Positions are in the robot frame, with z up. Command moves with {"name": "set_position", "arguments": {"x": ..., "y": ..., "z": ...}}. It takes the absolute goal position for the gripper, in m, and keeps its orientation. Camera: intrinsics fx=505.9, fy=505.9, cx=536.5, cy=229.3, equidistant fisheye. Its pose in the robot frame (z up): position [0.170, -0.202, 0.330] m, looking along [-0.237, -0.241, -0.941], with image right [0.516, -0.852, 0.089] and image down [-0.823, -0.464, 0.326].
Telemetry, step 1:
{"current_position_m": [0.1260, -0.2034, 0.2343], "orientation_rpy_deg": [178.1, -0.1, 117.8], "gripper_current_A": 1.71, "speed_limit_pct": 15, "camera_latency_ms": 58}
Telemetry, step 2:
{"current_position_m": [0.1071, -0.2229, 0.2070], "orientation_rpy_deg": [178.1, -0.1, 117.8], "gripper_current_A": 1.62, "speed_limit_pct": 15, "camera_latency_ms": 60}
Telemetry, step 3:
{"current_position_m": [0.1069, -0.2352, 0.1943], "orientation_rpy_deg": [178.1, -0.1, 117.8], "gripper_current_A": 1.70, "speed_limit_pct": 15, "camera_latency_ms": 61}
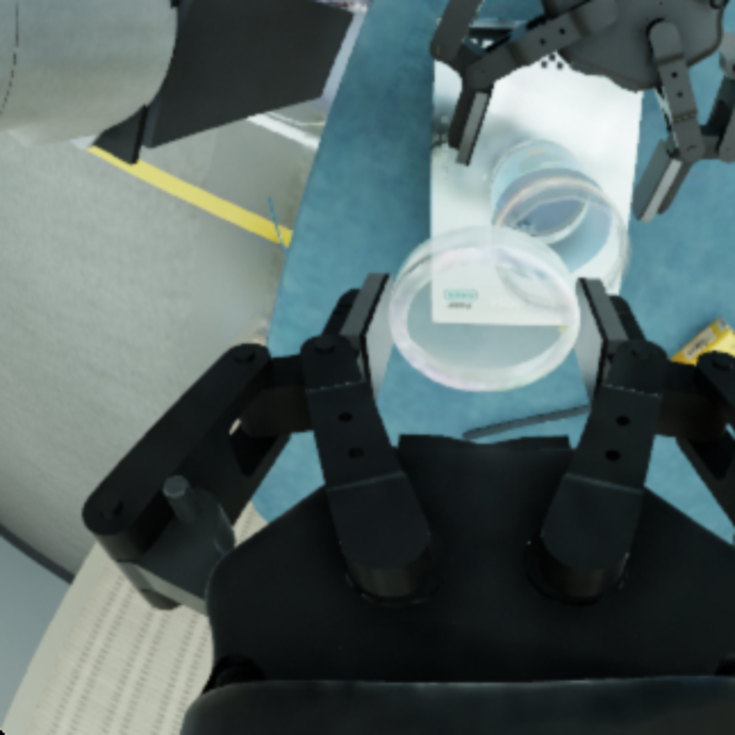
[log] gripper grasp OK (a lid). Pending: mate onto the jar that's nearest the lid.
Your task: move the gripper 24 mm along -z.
{"name": "set_position", "arguments": {"x": 0.1069, "y": -0.2352, "z": 0.1703}}

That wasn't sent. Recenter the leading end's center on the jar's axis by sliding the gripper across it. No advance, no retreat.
{"name": "set_position", "arguments": {"x": 0.1209, "y": -0.2619, "z": 0.1943}}
